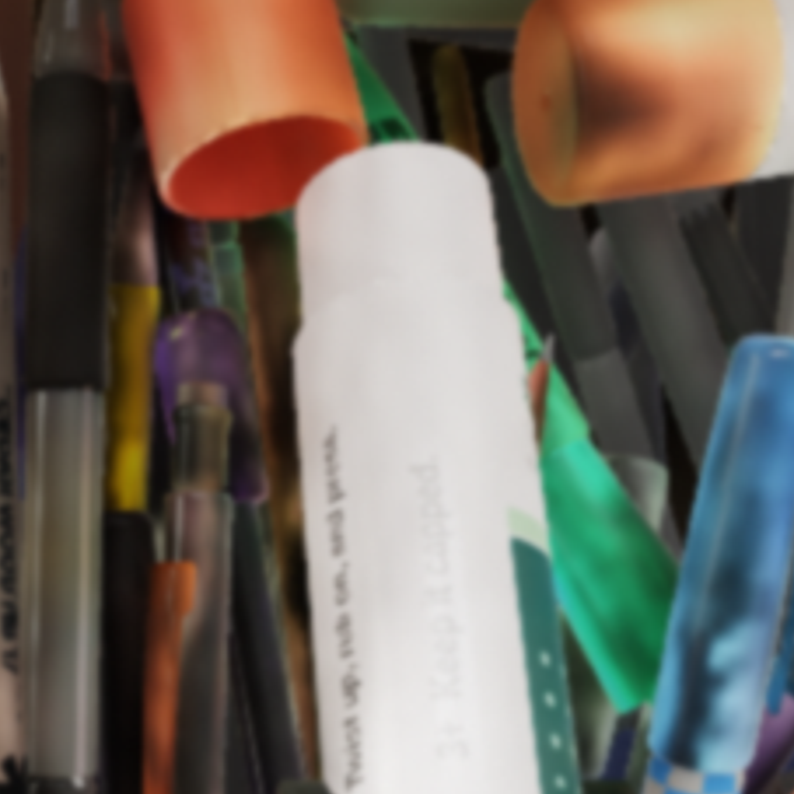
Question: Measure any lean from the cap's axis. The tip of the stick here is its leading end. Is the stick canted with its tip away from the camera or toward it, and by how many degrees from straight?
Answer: Tip away from the camera, 14°
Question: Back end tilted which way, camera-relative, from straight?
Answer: Toward the camera.
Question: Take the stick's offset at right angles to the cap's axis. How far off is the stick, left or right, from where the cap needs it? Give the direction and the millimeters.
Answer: 13.9 mm right
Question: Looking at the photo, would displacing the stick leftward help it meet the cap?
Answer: Yes
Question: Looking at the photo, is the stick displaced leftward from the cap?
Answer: No
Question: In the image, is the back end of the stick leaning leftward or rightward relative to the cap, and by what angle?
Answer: Leftward, 7°
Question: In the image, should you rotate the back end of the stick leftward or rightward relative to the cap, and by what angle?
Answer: Rightward, 7°
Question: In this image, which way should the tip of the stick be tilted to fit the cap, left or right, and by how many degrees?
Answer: Left, 7 degrees
